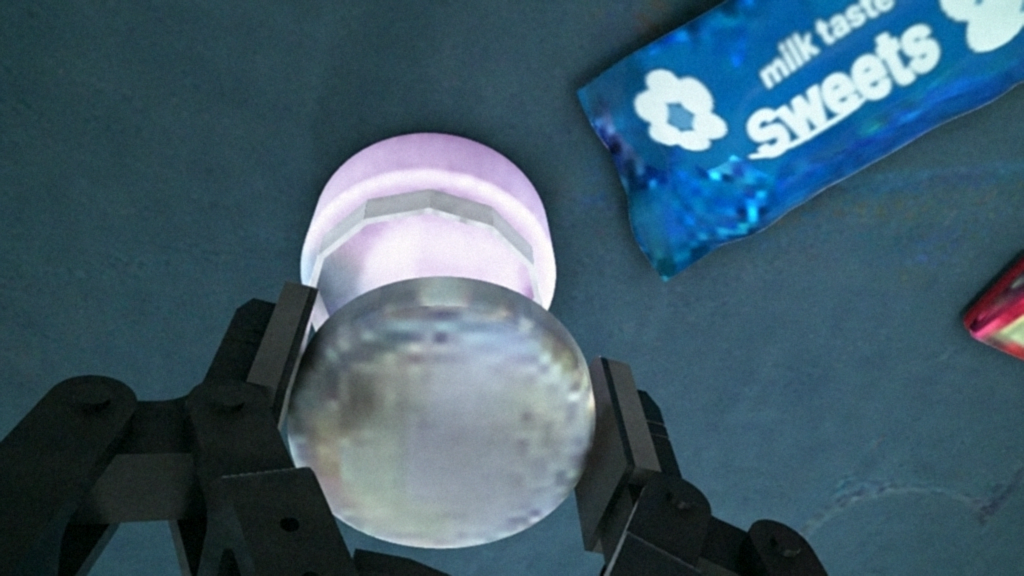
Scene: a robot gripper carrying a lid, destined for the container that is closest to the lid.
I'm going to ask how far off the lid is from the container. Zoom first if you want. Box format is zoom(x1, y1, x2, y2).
zoom(260, 86, 750, 576)
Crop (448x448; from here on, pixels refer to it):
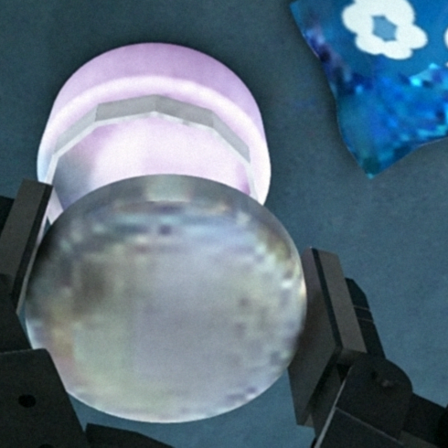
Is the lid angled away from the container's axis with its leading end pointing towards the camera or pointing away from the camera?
away
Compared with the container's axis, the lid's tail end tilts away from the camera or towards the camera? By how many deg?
towards, 7°
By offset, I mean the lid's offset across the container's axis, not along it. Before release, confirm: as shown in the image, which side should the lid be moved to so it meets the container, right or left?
Left
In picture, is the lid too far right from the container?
Yes
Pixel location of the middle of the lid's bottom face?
(168,292)
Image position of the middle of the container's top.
(151,204)
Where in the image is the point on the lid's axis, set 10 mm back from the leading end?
(167,321)
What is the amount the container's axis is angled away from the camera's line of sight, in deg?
38°
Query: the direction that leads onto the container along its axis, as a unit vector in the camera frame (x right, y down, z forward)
[-0.04, -0.60, 0.80]
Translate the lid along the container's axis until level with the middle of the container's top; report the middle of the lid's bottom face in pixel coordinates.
(170,206)
